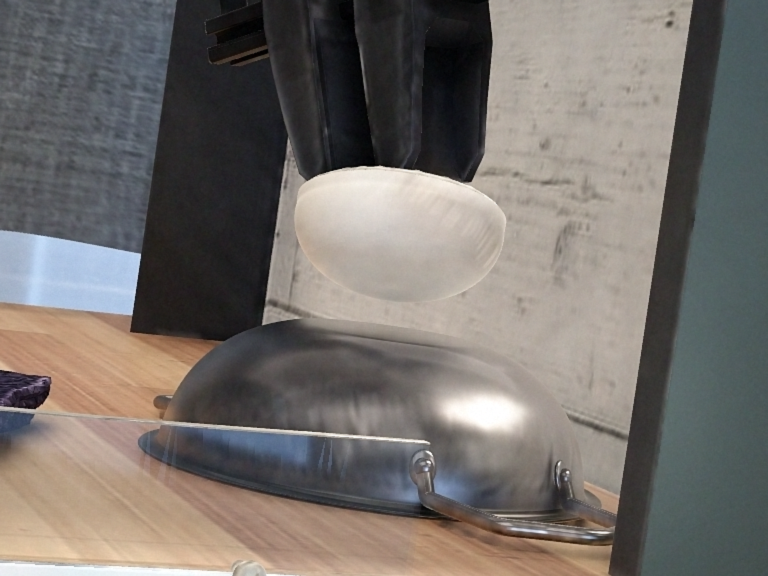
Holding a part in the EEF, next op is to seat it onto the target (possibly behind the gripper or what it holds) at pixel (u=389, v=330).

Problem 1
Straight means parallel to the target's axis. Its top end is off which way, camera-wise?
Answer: Away from the camera.
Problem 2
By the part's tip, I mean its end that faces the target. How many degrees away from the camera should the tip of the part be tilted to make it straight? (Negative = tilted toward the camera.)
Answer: 19°
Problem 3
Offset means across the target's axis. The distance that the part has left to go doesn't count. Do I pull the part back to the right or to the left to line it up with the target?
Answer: right
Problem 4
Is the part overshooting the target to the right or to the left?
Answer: left
